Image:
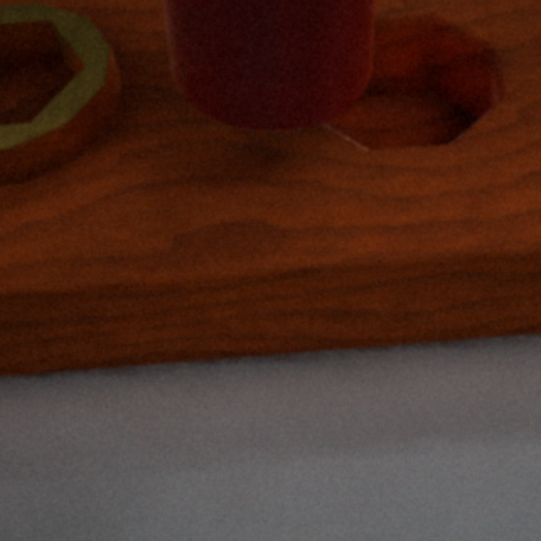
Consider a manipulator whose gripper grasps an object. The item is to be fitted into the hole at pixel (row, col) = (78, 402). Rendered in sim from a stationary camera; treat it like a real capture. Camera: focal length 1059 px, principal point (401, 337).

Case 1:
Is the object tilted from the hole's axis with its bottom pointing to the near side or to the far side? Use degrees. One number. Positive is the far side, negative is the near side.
0
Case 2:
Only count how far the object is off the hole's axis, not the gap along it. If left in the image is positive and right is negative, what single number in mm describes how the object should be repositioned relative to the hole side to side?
-16.5 mm
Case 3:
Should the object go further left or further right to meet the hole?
right
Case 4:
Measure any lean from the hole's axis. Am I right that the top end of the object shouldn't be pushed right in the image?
Yes
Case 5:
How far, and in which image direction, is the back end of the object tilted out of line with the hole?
6° to the right
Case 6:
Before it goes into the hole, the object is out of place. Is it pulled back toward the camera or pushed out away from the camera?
Pulled back
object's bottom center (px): (272, 70)
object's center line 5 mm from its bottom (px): (271, 36)
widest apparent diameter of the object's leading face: 199 px
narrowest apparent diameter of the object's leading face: 127 px
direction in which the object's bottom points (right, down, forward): [-0.07, 0.61, 0.79]
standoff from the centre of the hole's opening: 12.6 mm
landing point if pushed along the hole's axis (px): (285, 146)
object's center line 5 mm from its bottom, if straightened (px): (266, 36)
